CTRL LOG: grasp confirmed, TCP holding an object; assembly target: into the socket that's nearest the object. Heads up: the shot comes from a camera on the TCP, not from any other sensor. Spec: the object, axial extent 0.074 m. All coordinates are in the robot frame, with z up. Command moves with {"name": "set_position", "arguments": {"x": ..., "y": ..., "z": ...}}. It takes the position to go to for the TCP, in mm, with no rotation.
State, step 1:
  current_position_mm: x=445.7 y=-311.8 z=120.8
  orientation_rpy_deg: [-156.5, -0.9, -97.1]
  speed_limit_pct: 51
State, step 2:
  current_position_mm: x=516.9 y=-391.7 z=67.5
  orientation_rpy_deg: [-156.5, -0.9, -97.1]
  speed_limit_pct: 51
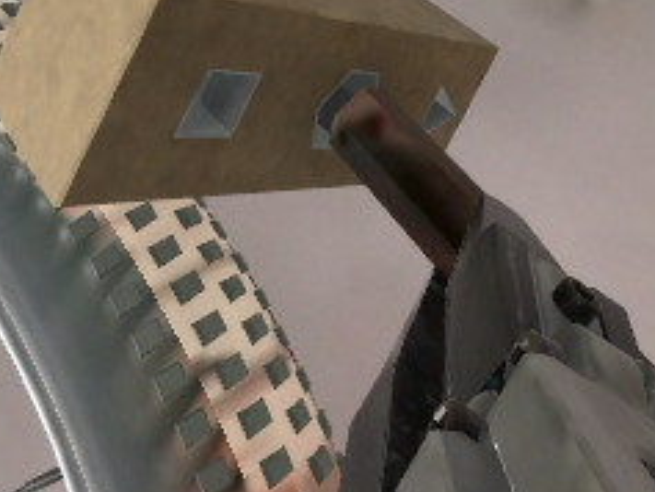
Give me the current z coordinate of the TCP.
67.5

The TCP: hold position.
{"name": "set_position", "arguments": {"x": 516.9, "y": -391.7, "z": 67.5}}
